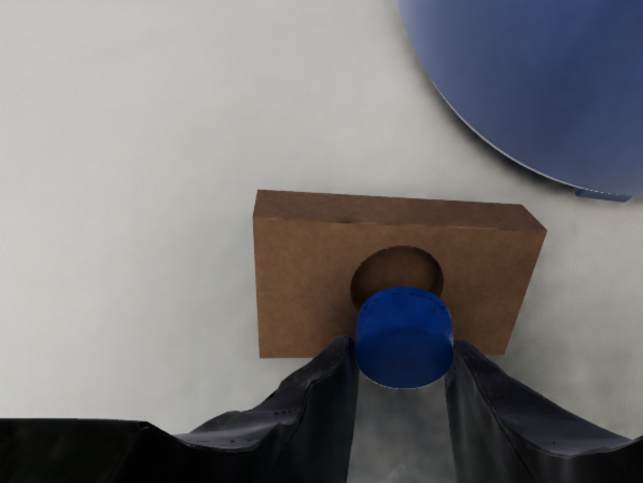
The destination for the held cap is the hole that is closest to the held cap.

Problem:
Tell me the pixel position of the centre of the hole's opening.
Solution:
[397, 288]

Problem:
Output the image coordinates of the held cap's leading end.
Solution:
[404, 322]

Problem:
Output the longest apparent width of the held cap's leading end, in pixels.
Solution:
93 px

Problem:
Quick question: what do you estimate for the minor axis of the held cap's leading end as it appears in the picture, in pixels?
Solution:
66 px

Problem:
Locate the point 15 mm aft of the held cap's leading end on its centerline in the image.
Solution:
[404, 359]

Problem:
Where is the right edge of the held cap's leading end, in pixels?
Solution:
[450, 314]

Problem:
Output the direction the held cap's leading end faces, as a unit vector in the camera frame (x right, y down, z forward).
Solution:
[0.02, -0.68, 0.73]

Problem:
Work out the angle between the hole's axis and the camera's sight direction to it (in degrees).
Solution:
35°

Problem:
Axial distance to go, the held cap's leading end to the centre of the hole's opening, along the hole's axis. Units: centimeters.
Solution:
0.89 cm

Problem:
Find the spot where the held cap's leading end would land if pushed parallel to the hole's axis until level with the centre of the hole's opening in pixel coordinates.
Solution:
[398, 306]

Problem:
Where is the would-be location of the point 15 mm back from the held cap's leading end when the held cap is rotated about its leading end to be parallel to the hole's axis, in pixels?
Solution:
[414, 354]

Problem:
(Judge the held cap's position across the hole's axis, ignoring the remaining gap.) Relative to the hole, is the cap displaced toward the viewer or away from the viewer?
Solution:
Away from the viewer

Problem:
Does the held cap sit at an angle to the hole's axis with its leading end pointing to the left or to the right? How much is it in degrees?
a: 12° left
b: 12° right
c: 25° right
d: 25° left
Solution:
b

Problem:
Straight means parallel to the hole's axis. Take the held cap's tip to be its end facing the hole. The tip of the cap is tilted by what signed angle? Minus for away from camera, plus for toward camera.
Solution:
+4°
